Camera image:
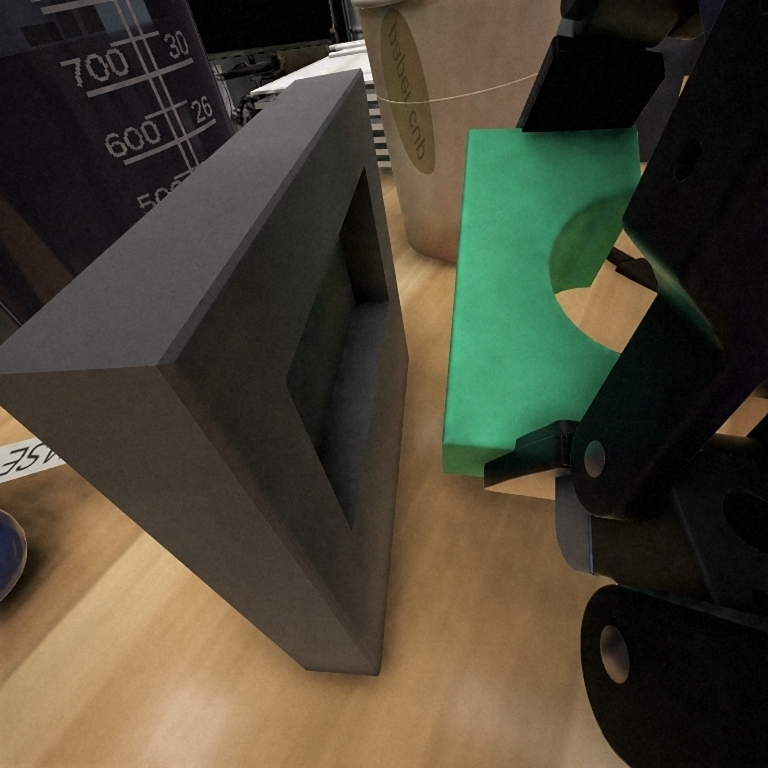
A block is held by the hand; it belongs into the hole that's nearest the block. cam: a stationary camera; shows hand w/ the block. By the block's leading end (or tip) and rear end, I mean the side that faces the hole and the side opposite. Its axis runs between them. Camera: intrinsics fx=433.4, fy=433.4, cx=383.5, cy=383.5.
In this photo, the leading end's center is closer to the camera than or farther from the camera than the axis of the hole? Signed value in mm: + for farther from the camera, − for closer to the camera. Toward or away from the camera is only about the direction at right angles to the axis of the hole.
+11.4
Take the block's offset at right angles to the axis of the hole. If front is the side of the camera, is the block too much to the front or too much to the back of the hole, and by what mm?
Too much to the back, 11.4 mm.
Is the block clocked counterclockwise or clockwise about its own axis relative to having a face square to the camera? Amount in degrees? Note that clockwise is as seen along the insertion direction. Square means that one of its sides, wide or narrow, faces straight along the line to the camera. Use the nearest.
29 degrees clockwise
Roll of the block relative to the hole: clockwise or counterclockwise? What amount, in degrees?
25 degrees counterclockwise
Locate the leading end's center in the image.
[454, 308]
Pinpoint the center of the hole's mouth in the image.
[359, 323]
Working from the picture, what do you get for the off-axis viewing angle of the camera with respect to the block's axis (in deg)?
89
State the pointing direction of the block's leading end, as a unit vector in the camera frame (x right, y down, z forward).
[-0.98, -0.07, 0.17]
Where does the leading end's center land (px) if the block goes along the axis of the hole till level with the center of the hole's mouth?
[369, 315]
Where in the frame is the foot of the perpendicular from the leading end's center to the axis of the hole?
[454, 317]
